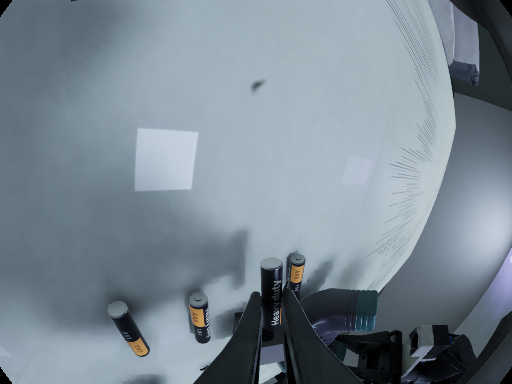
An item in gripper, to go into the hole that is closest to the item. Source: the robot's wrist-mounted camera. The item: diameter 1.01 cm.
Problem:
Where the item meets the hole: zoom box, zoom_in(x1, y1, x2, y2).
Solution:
zoom_in(210, 254, 340, 384)
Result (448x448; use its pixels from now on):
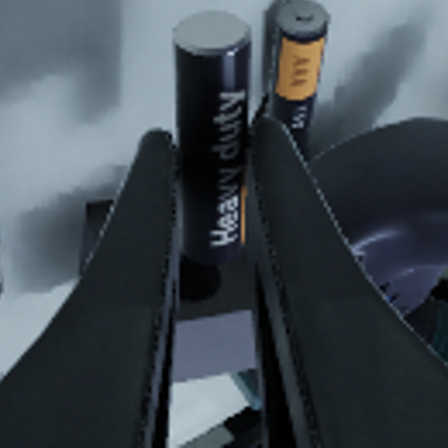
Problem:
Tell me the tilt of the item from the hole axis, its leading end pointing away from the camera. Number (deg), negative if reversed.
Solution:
-4.1
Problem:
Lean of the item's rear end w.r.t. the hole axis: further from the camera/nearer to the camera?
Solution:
Further
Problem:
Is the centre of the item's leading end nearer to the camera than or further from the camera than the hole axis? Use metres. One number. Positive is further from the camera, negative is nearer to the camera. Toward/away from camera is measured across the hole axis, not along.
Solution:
-0.005
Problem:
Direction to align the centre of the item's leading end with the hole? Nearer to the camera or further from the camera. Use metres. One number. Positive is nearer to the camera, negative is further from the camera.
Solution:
-0.005
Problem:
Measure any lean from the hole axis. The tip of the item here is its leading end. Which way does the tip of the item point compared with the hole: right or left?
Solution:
Right
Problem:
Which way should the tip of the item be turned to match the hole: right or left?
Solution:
Left
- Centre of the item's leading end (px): (211, 247)
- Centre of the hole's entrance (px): (192, 277)
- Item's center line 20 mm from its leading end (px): (212, 163)
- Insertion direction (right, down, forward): [-0.13, 0.92, 0.37]
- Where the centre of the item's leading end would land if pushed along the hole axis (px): (192, 301)
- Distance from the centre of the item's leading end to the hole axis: 0.005 m
